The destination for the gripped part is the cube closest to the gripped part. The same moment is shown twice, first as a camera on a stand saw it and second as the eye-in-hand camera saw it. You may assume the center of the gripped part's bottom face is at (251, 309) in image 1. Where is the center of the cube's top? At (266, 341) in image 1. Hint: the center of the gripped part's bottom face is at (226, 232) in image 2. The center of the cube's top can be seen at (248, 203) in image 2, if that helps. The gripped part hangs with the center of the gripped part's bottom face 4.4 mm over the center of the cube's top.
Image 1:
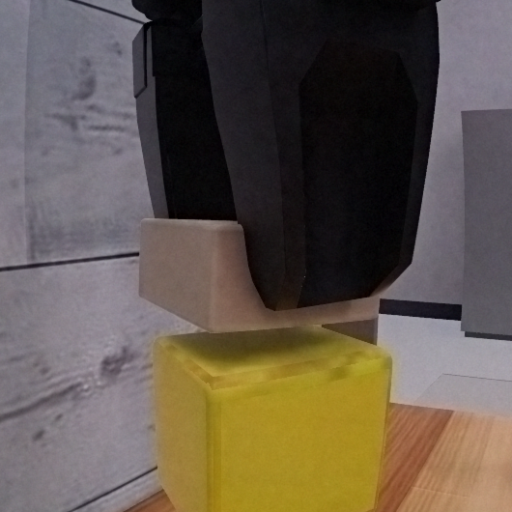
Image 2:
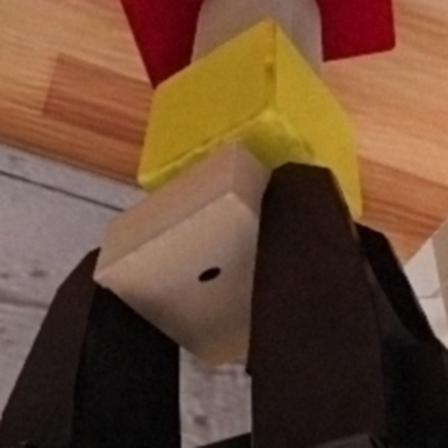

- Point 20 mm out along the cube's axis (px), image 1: (265, 212)
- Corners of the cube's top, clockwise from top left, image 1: (152, 331), (301, 316), (396, 349), (209, 381)
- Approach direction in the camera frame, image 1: [0.02, 1.00, 0.08]
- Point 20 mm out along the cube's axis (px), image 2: (245, 293)
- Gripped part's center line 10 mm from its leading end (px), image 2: (221, 275)
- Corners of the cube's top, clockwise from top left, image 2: (133, 183), (269, 110), (363, 222), (232, 277)
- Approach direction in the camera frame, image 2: [0.10, -0.71, 0.70]
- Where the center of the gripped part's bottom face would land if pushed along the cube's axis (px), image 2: (227, 214)
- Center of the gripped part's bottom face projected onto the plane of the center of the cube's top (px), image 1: (251, 335)
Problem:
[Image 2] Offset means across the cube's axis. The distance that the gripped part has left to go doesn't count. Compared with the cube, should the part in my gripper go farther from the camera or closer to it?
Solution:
It should go closer to the camera.
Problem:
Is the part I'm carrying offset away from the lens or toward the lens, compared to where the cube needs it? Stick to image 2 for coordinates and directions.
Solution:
It's offset away from the lens.
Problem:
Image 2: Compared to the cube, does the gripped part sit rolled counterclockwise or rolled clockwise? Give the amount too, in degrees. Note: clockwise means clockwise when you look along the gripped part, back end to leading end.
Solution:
Counterclockwise, 5.4 degrees
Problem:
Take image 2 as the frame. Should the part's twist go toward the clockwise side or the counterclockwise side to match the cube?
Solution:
clockwise
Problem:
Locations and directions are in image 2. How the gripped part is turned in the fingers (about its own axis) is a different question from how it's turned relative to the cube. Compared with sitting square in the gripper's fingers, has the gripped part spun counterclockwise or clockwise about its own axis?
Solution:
Counterclockwise
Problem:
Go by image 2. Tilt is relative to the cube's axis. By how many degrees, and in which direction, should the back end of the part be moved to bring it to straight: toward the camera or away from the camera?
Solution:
2.7°, away from the camera
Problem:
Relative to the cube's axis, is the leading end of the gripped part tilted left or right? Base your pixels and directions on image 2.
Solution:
Right
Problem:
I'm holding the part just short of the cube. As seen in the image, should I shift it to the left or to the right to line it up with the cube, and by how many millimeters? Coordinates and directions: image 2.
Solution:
To the right, 4 mm
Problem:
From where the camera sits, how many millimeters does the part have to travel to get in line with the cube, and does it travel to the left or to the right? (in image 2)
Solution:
4 mm, to the right
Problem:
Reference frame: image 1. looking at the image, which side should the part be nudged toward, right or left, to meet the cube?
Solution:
right
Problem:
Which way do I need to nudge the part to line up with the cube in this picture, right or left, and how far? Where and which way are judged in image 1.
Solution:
Right, 2 mm
